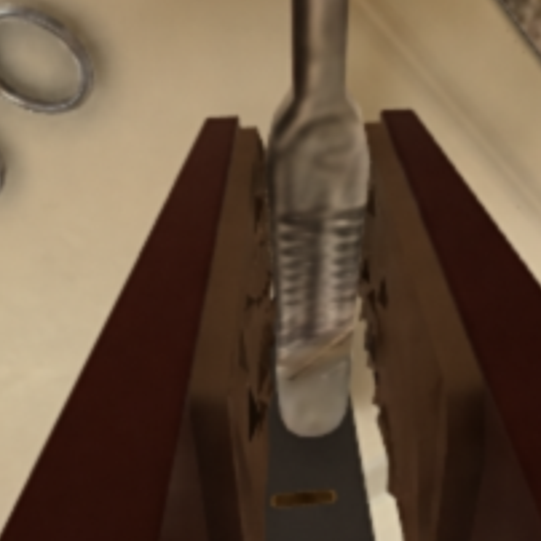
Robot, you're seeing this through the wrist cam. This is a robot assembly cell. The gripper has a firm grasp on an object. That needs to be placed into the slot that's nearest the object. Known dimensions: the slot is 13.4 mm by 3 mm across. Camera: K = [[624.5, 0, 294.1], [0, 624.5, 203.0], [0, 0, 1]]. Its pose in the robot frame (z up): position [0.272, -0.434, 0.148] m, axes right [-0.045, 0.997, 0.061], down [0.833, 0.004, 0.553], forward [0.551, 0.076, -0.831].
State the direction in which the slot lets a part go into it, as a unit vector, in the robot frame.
[1.00, 0.09, 0.00]

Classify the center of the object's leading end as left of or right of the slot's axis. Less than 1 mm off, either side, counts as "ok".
right

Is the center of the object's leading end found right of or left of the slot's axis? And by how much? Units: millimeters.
3 mm right

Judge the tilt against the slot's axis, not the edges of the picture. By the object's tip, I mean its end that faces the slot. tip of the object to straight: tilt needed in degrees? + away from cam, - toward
-23°

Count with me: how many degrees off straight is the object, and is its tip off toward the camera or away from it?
23 degrees, away from the camera.

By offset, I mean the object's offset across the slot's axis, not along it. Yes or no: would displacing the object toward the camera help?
Yes

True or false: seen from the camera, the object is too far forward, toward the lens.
False

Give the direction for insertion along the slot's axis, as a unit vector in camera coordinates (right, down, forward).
[0.05, 0.83, 0.56]

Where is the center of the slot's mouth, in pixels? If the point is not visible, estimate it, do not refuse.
[303, 498]

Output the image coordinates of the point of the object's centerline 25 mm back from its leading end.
[313, 398]

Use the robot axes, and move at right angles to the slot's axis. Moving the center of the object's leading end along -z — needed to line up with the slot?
no

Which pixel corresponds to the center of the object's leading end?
[312, 433]

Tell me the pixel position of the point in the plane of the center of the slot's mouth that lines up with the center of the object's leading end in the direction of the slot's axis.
[315, 484]

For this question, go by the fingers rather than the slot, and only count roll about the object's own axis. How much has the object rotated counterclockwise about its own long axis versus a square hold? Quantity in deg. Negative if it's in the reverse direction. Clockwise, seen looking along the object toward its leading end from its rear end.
1

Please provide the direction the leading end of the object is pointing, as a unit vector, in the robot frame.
[0.92, 0.08, -0.38]

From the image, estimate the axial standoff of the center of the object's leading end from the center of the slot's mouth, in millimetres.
19

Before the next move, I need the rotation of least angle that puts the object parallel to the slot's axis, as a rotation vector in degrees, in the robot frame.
[2, -22, 0]

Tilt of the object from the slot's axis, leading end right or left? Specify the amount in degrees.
1° left
